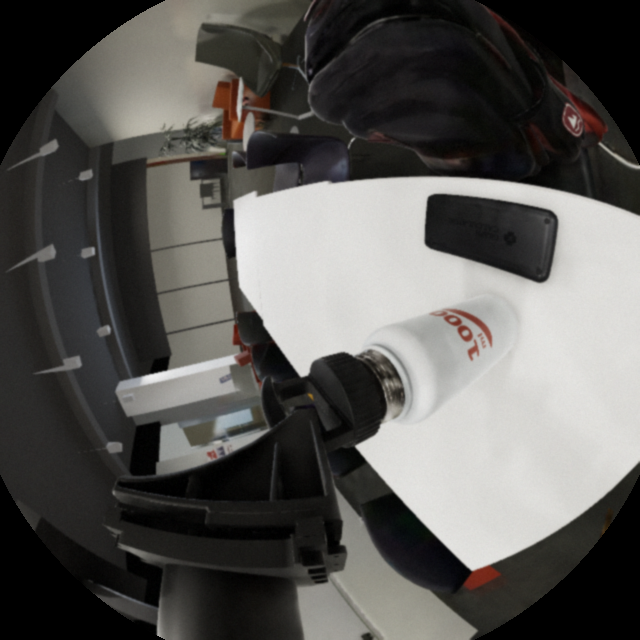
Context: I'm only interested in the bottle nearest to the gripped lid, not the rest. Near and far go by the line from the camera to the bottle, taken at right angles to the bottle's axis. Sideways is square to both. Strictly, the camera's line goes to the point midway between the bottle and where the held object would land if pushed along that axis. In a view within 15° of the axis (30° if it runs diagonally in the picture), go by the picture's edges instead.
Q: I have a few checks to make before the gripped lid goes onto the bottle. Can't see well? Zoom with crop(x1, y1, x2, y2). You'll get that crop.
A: crop(230, 260, 460, 490)
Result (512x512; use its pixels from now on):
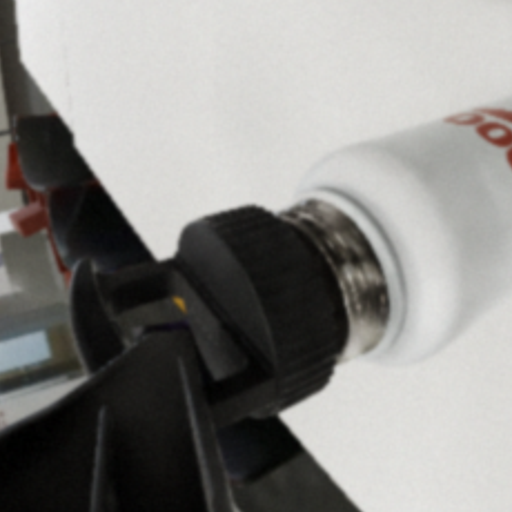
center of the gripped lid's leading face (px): [275, 301]
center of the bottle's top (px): [295, 294]
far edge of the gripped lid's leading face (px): [241, 316]
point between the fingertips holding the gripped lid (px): [169, 359]
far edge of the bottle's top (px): [261, 308]
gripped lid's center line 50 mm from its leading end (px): [135, 351]
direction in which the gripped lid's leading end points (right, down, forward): [0.90, -0.20, 0.39]
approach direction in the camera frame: [0.88, -0.21, 0.43]
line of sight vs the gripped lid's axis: 65°
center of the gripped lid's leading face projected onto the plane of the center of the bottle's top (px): [301, 290]
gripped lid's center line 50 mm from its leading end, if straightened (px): [138, 355]
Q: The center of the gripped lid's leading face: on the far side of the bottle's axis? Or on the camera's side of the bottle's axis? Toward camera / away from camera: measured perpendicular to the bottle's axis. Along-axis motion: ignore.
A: camera's side
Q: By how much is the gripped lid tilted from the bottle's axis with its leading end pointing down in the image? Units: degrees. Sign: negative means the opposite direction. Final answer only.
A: 2
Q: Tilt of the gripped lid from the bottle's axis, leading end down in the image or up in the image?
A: down
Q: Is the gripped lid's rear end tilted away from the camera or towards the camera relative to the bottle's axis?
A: away
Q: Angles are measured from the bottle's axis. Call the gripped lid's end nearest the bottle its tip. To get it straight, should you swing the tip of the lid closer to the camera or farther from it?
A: farther
